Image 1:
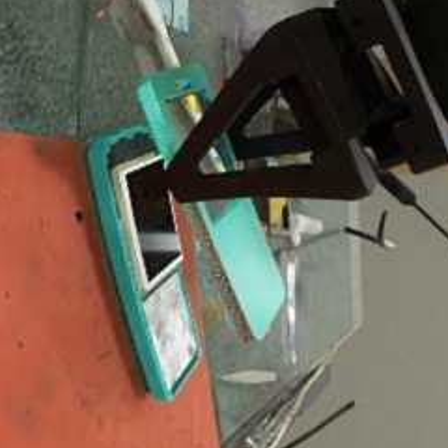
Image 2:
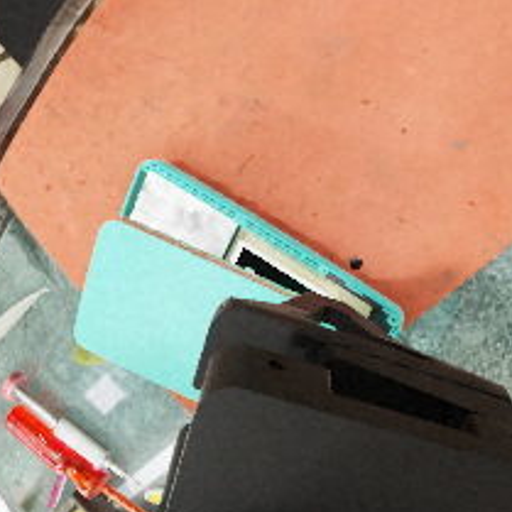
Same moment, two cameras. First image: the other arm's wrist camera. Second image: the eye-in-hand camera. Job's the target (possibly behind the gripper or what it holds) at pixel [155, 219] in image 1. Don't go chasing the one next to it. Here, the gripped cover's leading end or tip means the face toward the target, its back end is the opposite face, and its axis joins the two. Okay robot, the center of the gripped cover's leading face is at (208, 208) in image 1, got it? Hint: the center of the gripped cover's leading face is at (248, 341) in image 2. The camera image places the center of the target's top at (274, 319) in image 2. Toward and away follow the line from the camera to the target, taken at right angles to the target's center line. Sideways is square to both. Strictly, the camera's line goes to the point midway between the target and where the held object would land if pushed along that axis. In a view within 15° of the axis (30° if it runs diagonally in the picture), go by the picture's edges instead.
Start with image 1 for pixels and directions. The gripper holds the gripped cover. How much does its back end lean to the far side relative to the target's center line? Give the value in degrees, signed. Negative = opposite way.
-4
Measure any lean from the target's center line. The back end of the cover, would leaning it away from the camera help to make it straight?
Yes
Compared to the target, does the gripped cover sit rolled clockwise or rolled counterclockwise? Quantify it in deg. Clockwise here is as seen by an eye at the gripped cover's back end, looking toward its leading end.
Counterclockwise, 4°
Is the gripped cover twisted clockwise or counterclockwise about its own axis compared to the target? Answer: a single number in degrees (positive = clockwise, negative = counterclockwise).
-4
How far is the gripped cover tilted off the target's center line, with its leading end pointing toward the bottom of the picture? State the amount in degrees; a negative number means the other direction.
+10
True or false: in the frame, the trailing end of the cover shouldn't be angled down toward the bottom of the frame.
False
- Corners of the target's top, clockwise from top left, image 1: (122, 171), (164, 154), (183, 259), (148, 290)
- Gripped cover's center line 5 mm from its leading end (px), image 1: (218, 204)
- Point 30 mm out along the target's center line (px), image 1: (215, 207)
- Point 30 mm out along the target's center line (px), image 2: (243, 346)
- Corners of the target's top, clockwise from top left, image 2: (239, 239), (359, 315), (309, 394), (199, 322)
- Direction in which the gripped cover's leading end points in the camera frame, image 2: [0.10, -0.46, 0.88]
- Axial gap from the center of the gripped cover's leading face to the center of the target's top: 27 mm
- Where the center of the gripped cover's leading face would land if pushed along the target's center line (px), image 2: (276, 317)
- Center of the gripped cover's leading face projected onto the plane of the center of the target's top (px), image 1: (154, 219)
